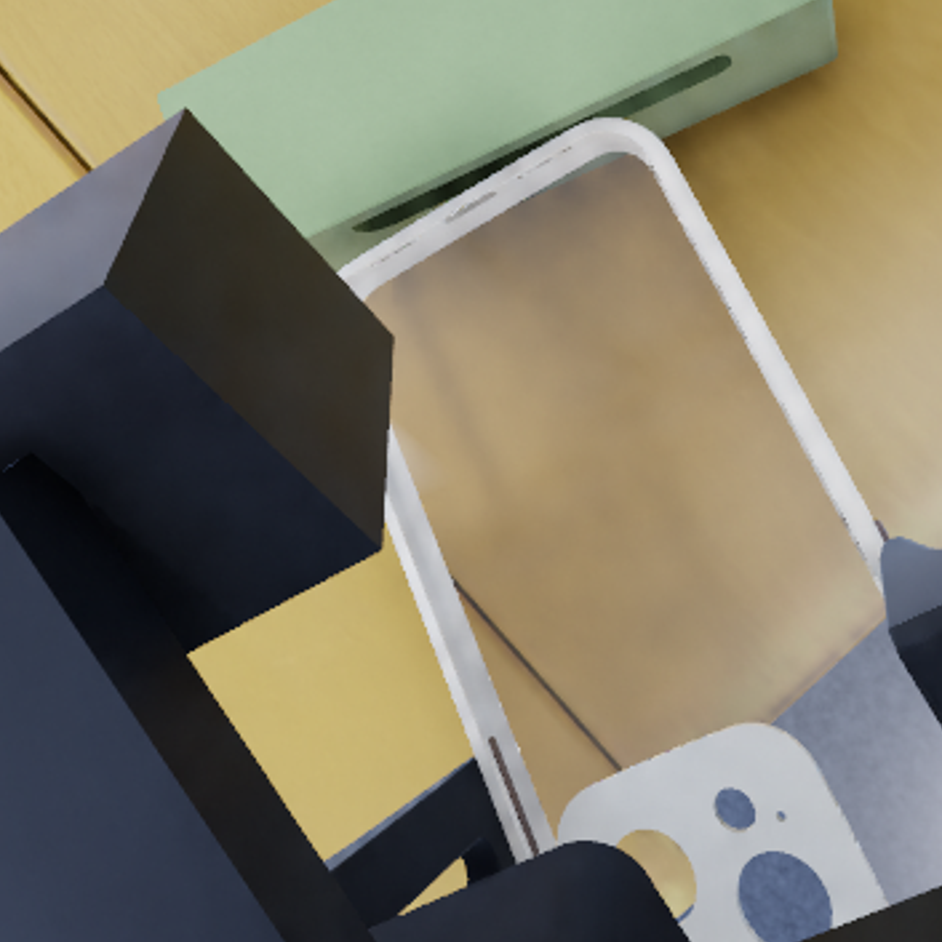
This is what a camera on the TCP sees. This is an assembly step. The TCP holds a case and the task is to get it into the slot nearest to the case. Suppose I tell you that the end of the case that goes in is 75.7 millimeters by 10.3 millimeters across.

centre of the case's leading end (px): [464, 198]
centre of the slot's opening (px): [537, 149]
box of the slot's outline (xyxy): [345, 51, 735, 233]
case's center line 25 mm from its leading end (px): [517, 313]
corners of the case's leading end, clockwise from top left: [323, 272], [594, 107], [609, 122], [347, 280]
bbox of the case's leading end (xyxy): [323, 107, 609, 280]
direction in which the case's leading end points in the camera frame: [-0.41, -0.84, 0.36]
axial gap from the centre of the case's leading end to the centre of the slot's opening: 3.8 mm
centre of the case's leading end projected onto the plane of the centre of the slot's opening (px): [457, 180]
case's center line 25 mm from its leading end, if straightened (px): [512, 321]
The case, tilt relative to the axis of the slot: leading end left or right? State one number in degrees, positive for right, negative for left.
-4
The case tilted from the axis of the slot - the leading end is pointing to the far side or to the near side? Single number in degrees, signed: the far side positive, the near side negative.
11
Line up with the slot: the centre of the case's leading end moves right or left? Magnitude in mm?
right, 16.3 mm
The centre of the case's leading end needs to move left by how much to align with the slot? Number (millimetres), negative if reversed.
-16.3
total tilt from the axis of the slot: 12 degrees
